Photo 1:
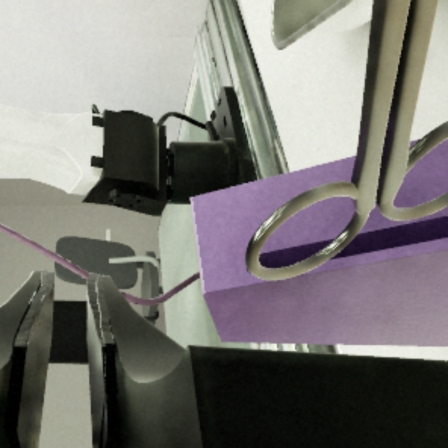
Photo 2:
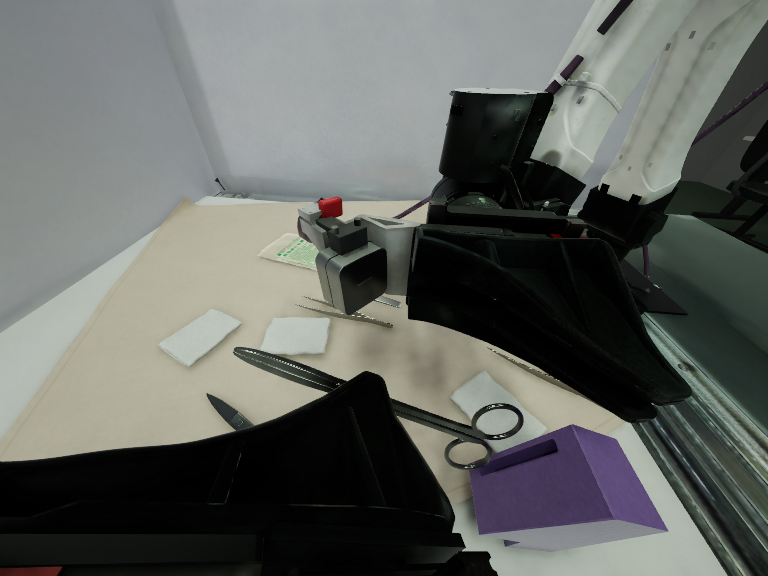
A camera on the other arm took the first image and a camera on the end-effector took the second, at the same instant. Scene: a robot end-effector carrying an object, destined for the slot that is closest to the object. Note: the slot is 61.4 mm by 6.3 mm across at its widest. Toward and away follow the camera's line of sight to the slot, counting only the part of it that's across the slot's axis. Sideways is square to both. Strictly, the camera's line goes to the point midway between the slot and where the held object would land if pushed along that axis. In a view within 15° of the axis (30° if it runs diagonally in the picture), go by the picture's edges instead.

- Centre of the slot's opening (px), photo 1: [370, 241]
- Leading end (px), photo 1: [368, 239]
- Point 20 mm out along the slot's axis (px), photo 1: [376, 191]
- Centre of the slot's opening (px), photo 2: [513, 459]
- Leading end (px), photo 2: [502, 445]
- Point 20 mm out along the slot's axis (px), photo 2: [486, 452]
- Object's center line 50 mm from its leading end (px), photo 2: [431, 420]
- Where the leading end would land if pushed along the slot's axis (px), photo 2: [513, 449]
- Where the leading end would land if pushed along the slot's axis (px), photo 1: [366, 259]
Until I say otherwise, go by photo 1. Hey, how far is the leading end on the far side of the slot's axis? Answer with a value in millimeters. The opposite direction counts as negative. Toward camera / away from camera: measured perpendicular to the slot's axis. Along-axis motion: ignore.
-5
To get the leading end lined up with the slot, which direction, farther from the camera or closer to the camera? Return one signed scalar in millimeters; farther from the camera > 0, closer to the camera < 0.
5
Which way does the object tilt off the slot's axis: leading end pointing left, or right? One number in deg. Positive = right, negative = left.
-1
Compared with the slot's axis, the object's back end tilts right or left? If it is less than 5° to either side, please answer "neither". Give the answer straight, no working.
neither
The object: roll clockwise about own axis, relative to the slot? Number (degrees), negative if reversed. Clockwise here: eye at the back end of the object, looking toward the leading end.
-18
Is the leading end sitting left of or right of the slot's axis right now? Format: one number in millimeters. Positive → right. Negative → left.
-1
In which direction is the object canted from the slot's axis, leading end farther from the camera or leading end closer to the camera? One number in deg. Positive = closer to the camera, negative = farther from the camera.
-3
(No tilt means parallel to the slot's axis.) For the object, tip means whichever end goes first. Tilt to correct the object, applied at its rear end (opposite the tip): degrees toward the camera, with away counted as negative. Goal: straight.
-3°
